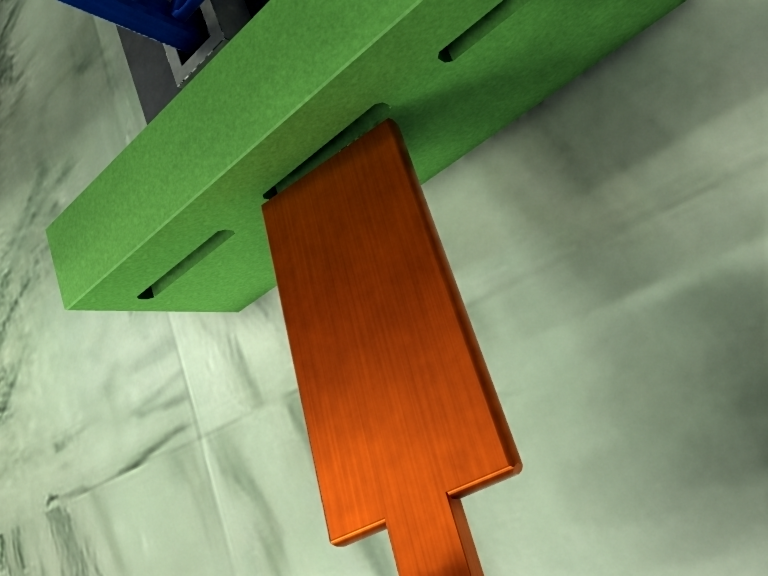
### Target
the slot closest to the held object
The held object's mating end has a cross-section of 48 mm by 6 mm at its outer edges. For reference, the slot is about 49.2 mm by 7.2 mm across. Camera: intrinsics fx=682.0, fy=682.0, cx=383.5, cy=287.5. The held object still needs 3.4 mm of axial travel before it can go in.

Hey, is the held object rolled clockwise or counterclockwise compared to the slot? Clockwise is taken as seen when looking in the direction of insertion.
clockwise

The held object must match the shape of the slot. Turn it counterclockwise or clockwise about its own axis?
counterclockwise
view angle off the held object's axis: 49 degrees

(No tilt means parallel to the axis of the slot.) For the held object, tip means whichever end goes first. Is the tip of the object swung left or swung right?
It's swung right.
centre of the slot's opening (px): (323,154)
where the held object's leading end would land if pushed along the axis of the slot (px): (322,155)
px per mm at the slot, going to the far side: 1.7
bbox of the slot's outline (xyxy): [263, 102, 390, 200]
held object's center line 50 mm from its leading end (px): (367,313)

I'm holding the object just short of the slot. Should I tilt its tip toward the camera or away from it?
Toward the camera.

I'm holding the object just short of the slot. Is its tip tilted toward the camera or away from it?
Away from the camera.

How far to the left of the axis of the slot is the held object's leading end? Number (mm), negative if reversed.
0
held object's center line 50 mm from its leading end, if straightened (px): (388,323)
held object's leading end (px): (326,165)
